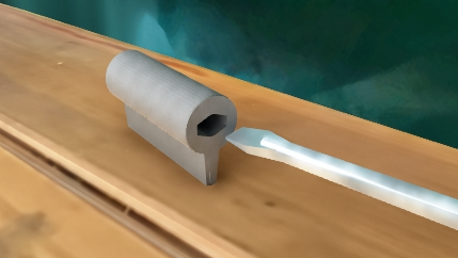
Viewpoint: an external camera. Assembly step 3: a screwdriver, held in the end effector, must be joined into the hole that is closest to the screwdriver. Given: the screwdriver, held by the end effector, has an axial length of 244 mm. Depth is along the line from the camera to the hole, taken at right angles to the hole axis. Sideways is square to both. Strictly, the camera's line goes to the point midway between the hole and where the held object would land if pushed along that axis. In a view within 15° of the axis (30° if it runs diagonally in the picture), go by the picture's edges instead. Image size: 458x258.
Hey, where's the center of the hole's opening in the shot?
(212, 125)
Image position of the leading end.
(234, 133)
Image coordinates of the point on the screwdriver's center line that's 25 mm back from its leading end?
(288, 152)
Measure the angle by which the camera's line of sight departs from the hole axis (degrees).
43
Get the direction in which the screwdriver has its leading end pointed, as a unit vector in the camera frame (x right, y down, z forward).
[-0.44, -0.22, 0.87]
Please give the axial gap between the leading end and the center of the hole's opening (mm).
0.3
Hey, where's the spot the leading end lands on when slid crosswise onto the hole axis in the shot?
(212, 125)
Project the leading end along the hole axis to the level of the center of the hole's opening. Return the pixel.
(233, 132)
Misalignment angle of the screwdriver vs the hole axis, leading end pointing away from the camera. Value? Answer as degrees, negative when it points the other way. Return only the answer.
6
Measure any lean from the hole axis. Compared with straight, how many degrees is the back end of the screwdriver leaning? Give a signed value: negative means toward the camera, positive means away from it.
-6°
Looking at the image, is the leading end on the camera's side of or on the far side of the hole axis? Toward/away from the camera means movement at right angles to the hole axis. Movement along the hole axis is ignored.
Far side
